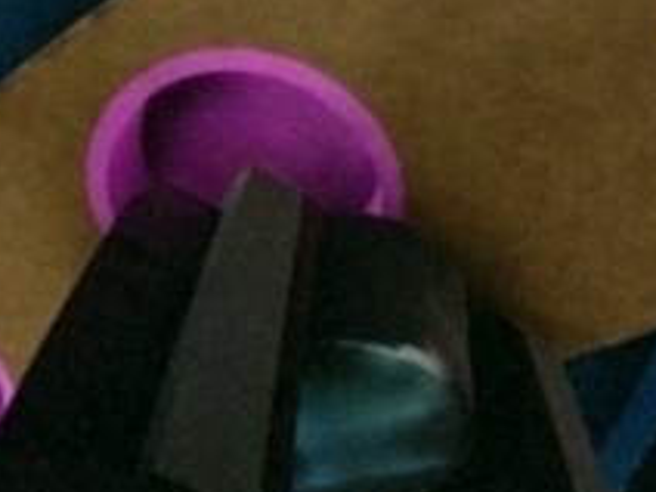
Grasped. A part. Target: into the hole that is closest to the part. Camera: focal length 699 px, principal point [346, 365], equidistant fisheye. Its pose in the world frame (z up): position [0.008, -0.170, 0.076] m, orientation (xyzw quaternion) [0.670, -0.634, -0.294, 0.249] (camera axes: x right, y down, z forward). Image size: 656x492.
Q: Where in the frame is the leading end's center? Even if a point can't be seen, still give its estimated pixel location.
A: [354, 304]

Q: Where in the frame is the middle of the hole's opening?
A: [239, 202]

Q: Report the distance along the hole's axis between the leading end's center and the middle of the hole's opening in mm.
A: 2 mm

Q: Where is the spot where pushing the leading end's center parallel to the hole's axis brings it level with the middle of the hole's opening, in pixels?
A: [355, 289]

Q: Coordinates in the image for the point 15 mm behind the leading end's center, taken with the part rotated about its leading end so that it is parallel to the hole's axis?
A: [342, 415]

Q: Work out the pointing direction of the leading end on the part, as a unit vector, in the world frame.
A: [-0.01, 0.01, -1.00]

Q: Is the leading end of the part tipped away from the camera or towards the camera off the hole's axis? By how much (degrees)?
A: Away, 1 degree

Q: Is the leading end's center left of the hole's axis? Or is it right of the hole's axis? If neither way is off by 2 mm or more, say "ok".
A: Right

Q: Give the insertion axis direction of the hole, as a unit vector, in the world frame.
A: [0.00, 0.00, -1.00]

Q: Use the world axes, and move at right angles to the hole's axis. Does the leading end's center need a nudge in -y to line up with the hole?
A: No

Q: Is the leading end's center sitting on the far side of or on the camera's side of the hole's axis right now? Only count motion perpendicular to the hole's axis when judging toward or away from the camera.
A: Far side

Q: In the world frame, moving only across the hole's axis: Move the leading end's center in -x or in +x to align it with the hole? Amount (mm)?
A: +x, 10 mm
